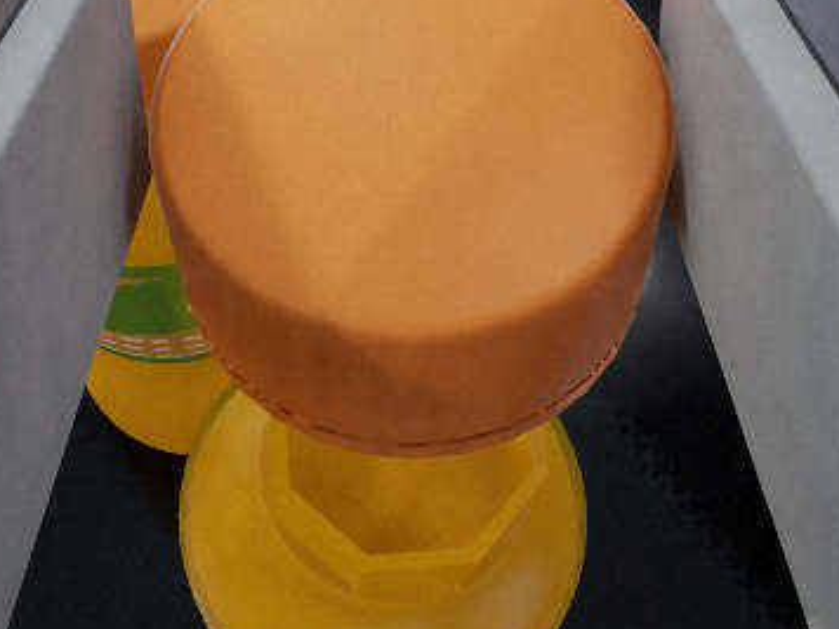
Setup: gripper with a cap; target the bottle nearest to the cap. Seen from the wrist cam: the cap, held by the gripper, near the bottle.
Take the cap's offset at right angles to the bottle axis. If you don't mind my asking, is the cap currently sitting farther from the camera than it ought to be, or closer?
farther
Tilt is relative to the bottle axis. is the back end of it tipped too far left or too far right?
left
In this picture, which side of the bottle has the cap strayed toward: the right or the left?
It has strayed toward the left.
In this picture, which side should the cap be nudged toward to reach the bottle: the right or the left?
It should be nudged toward the right.
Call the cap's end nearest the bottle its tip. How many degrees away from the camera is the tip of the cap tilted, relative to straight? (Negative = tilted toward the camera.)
-7°
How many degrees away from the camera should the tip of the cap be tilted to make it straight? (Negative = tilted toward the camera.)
7°
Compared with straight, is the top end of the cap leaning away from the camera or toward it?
Away
